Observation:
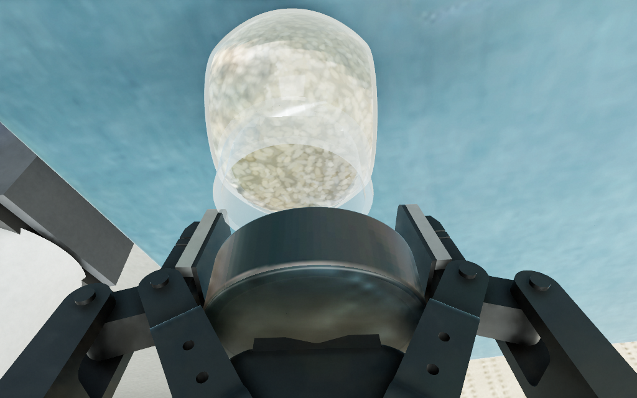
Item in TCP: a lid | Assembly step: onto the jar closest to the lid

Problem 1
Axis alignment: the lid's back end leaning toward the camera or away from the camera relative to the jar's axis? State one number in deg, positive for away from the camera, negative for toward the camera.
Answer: -4

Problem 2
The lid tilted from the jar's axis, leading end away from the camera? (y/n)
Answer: yes

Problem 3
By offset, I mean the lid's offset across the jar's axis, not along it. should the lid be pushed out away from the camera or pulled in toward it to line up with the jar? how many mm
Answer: pulled in toward the camera, 5.8 mm

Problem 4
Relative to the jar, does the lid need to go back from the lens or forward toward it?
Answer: Forward toward the lens, 5.8 mm.

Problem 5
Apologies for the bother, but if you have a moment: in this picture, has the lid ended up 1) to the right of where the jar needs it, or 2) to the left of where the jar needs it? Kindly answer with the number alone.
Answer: 1

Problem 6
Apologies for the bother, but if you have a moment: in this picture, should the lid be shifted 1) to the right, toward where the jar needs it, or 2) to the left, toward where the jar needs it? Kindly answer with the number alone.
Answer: 2

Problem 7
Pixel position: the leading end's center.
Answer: (314, 277)

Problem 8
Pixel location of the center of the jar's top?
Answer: (294, 202)

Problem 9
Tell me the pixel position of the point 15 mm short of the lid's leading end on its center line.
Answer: (315, 319)

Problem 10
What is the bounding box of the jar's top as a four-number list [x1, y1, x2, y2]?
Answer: [212, 135, 373, 248]

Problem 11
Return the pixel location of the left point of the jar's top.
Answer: (213, 202)

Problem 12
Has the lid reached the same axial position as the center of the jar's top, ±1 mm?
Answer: no

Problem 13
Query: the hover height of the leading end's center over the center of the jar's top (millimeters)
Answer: 29.4 mm

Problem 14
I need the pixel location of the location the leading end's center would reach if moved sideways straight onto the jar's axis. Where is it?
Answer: (292, 268)

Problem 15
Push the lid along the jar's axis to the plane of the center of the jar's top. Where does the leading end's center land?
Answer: (313, 212)
